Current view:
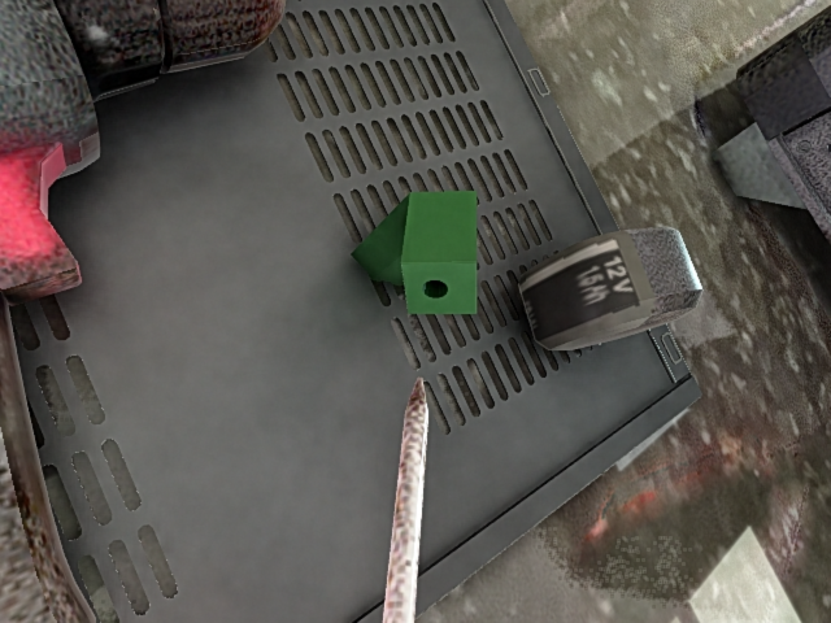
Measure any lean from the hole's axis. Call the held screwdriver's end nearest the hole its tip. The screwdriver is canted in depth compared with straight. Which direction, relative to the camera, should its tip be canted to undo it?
Toward the camera
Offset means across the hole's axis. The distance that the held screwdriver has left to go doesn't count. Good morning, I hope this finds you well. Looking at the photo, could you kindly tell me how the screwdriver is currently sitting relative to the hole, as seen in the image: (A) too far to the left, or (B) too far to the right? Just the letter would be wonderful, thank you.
A
